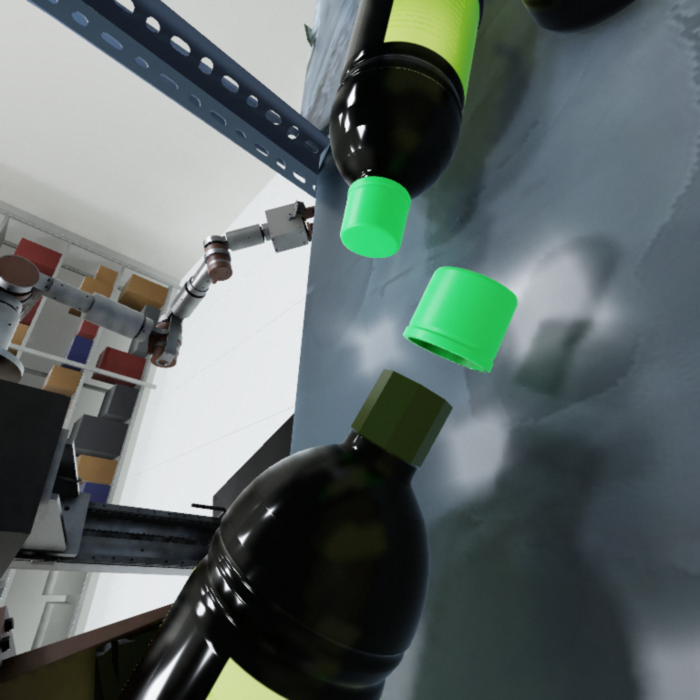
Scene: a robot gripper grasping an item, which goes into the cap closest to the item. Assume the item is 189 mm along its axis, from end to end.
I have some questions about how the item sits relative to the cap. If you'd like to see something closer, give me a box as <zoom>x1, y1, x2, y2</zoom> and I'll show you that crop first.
<zoom>230, 240, 620, 630</zoom>
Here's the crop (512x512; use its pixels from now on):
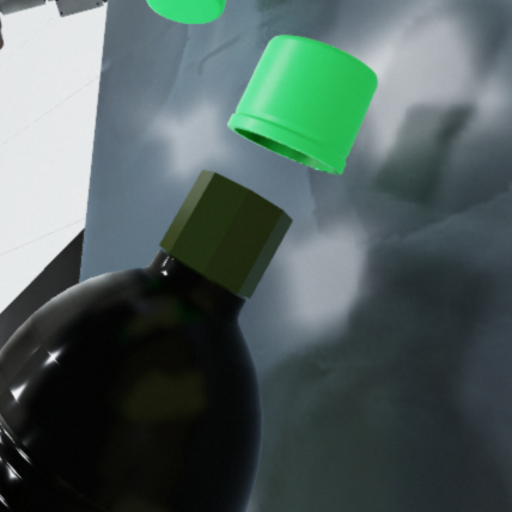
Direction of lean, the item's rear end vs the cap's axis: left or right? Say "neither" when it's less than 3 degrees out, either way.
Left
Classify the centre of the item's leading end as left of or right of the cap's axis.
Left
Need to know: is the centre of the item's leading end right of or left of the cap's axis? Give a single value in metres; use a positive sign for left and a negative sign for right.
0.0033
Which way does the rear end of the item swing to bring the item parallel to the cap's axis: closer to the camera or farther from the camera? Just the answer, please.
Farther
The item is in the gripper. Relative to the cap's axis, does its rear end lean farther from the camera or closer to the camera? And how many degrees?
Closer, 6 degrees
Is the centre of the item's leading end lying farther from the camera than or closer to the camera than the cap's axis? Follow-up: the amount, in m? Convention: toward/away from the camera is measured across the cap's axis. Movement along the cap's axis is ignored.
Can't tell exactly from this view: probably between 0.0140 m closer and 0.0010 m closer. I'd look again from closer, or from another side.
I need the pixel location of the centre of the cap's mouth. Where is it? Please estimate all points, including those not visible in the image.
(282, 150)
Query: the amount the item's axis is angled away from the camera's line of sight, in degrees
84 degrees
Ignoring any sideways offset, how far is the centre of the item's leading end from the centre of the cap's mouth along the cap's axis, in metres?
0.0137 m
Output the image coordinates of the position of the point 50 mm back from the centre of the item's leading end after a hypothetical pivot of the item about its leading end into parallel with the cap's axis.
(161, 381)
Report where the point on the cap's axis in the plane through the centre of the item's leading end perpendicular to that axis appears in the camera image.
(259, 200)
